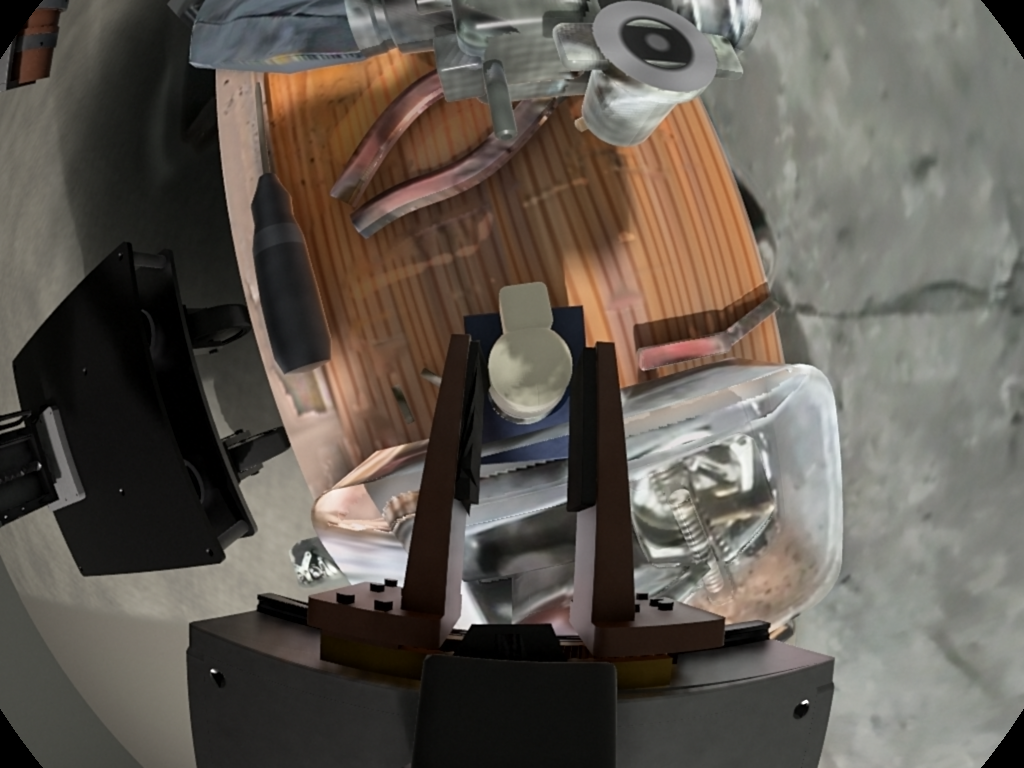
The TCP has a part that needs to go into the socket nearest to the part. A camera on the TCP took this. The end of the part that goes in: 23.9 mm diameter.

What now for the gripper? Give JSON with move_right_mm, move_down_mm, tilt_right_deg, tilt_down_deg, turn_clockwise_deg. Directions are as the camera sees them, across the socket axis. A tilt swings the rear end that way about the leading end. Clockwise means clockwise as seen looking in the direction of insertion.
{"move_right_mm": 4.0, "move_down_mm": -1.1, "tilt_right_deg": -2, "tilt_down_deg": 17, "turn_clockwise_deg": 0}

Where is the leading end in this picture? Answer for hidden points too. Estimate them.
[523, 388]

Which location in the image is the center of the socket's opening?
[535, 382]

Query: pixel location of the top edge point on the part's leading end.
[523, 353]

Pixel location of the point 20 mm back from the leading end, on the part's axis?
[526, 377]

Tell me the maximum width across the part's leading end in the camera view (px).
72

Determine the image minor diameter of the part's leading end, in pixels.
70

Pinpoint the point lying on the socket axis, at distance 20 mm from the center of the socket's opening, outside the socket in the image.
[538, 391]

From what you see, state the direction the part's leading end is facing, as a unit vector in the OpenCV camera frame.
[-0.02, 0.17, 0.99]

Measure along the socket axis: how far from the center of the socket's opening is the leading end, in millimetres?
Unclear from nearly end-on: about 0 to 12 mm. A side view would help.
